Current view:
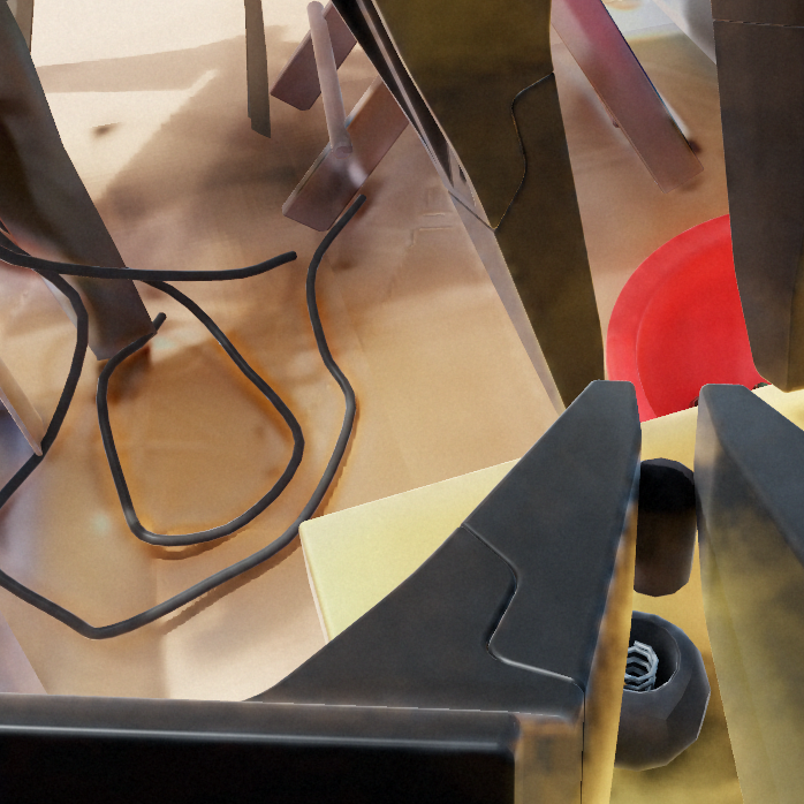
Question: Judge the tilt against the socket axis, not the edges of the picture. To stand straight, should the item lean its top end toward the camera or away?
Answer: toward

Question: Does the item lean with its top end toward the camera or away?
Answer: away

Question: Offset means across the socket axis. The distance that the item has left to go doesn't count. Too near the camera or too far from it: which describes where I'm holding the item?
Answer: Too near the camera.

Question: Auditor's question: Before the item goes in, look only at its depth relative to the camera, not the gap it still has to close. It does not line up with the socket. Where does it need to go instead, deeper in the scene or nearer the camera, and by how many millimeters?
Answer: Deeper in the scene, 2.4 mm

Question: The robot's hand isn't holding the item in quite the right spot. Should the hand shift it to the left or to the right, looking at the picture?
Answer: It should shift it to the left.

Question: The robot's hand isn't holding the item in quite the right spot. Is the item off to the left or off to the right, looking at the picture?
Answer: It's off to the right.
